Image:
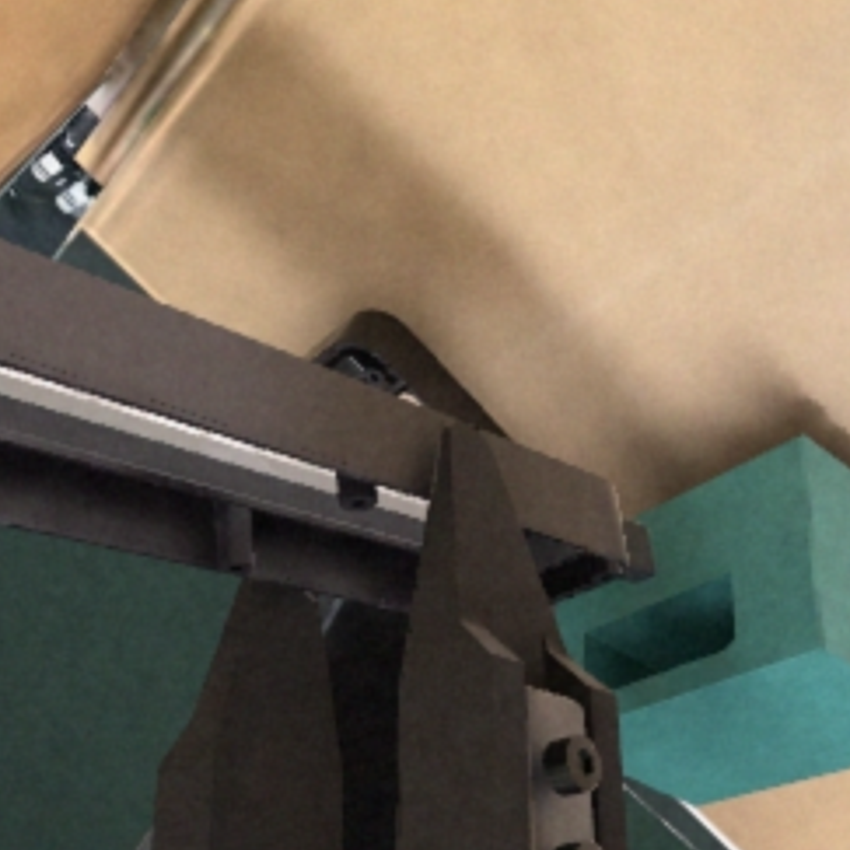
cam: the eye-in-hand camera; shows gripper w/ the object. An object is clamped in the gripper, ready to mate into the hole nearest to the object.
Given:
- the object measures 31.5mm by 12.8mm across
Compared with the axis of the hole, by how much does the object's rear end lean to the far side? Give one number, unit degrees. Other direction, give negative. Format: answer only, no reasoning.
-15
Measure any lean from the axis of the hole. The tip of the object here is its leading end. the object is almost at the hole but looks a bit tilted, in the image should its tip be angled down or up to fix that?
its tip should be angled down.
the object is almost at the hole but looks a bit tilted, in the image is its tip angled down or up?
its tip is angled up.
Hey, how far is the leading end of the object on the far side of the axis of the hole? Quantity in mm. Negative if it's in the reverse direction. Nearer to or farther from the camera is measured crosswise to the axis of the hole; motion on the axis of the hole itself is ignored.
-3
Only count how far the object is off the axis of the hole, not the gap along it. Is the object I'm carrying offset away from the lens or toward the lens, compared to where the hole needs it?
It's offset toward the lens.
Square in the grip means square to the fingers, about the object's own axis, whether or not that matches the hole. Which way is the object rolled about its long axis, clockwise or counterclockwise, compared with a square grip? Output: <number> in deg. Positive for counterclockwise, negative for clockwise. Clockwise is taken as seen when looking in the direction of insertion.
1
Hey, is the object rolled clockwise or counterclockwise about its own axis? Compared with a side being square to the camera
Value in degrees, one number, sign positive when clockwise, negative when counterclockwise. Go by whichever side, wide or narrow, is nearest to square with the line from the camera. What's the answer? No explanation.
-32
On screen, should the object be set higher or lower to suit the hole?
lower
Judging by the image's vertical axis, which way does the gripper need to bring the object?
Down
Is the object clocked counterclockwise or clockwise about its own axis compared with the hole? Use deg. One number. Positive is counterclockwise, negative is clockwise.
1
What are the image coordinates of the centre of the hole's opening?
(654, 638)
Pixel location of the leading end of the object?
(588, 575)
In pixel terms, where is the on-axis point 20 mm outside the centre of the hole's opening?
(569, 592)
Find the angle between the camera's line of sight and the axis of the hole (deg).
48
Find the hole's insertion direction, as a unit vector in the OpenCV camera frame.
[0.78, 0.41, 0.48]
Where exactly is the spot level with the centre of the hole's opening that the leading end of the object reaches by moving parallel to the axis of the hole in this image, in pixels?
(677, 625)
